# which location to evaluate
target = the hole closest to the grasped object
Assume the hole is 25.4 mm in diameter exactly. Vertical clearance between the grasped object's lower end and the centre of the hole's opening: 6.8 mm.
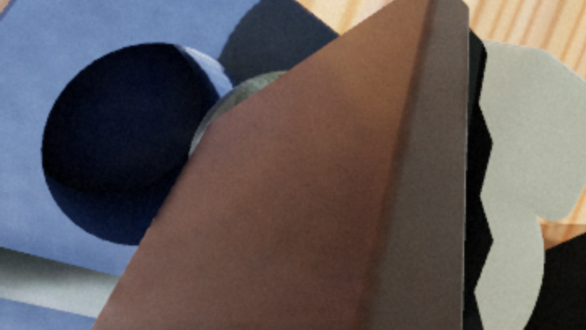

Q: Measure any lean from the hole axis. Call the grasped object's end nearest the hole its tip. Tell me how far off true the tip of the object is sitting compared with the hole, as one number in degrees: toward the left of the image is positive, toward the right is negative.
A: -3°
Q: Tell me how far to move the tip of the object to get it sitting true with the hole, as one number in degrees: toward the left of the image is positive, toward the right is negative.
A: 3°
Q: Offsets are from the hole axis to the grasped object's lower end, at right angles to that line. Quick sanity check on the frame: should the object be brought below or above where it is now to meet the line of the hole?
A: Above
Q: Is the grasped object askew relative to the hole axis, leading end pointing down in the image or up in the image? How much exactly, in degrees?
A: Down, 1°
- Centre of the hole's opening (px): (155, 146)
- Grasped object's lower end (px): (283, 165)
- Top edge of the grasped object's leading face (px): (279, 70)
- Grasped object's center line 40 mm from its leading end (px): (457, 282)
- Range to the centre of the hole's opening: 10.0 cm
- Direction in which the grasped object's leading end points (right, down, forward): [-0.50, -0.16, 0.85]
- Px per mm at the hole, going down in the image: 7.9
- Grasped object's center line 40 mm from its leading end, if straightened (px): (476, 288)
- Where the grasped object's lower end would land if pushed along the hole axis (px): (263, 152)
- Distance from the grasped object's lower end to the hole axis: 14.1 mm
